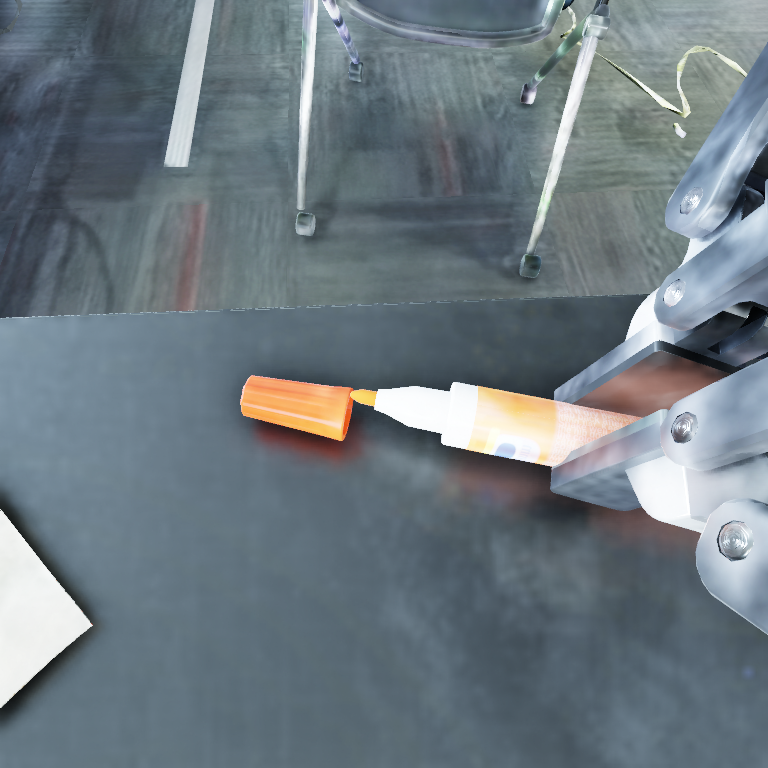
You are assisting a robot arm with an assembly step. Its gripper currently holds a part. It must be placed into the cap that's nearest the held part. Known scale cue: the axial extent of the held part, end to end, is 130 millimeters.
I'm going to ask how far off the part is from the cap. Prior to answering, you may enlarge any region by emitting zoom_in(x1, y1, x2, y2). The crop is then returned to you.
zoom_in(310, 300, 450, 440)
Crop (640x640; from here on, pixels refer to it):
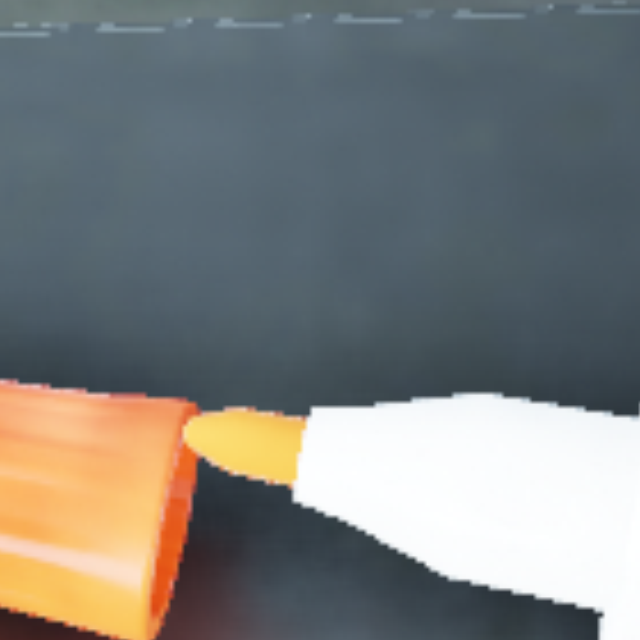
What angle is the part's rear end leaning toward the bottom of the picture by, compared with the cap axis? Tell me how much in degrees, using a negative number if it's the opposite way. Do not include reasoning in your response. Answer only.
0
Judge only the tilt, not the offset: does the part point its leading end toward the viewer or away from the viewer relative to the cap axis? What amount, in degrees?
1° away
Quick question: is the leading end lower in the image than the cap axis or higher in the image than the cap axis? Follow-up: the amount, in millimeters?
5.3 mm higher
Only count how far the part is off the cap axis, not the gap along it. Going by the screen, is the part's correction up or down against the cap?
The correction is down on the screen.
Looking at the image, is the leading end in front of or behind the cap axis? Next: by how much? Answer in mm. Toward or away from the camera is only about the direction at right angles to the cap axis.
Unclear from this view: probably between 11.0 mm in front and 1.0 mm in front. A closer look or another angle would help.
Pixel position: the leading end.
(181, 429)
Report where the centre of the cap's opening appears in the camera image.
(173, 524)
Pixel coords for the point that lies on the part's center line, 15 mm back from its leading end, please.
(447, 481)
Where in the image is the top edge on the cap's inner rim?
(192, 428)
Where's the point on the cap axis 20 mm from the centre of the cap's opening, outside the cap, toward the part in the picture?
(512, 590)
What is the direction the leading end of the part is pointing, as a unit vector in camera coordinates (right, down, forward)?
[-0.98, -0.19, 0.07]
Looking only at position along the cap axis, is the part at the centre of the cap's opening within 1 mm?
Yes
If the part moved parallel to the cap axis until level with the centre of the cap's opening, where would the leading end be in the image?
(178, 429)
